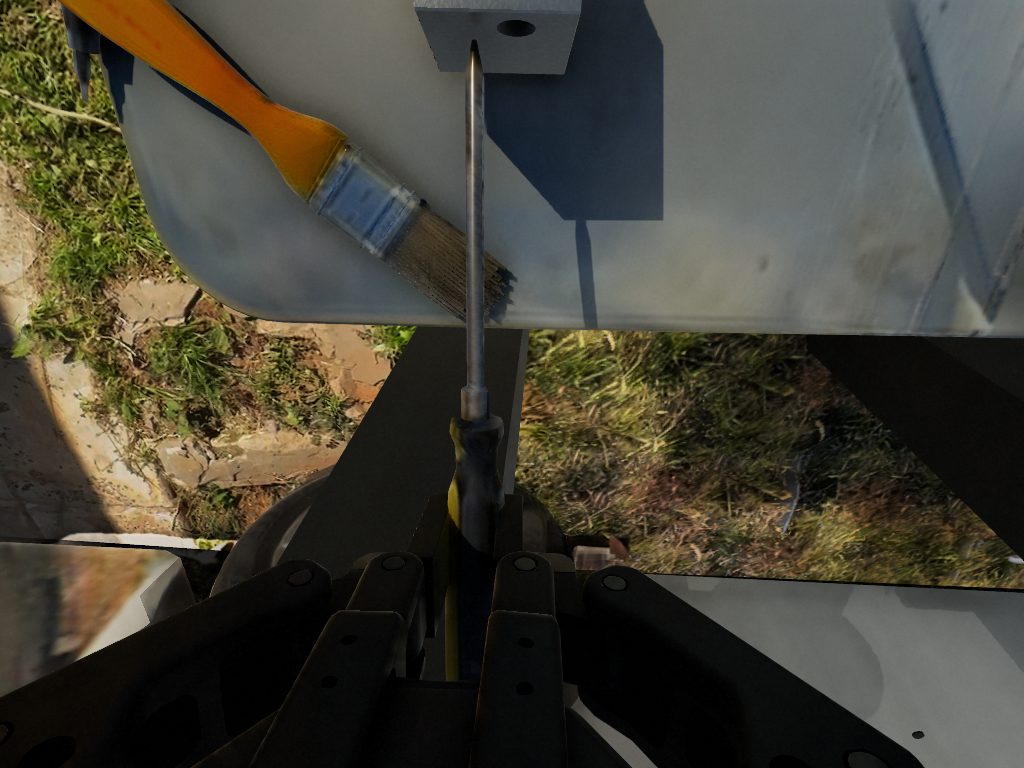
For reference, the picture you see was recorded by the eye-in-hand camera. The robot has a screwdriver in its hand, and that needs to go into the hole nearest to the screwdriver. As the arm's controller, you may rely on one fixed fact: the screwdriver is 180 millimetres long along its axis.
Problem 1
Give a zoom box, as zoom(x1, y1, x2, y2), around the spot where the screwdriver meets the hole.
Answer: zoom(350, 0, 560, 210)
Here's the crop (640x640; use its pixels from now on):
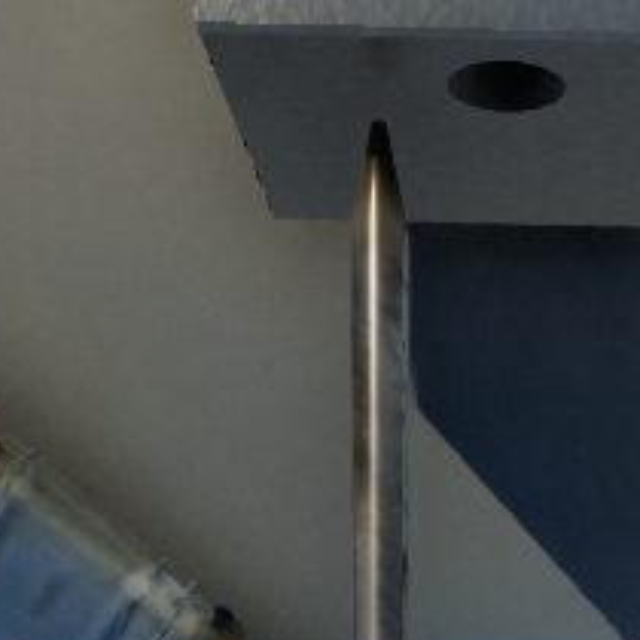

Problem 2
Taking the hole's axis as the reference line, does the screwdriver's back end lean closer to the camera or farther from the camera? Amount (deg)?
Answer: 1° closer

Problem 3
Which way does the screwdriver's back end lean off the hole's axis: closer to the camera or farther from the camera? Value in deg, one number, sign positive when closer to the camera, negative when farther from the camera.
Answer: +1

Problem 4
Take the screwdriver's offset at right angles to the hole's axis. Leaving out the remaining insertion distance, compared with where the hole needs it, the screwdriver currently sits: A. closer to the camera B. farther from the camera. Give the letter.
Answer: B

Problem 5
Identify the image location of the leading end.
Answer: x=378, y=123

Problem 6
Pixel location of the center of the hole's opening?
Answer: x=506, y=87

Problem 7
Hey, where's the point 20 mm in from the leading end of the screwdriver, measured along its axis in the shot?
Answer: x=378, y=399

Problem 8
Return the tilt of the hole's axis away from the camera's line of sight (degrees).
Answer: 70

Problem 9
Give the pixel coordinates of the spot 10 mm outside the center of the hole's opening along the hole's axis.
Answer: x=503, y=231

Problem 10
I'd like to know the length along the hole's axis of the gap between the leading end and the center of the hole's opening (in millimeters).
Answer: 2
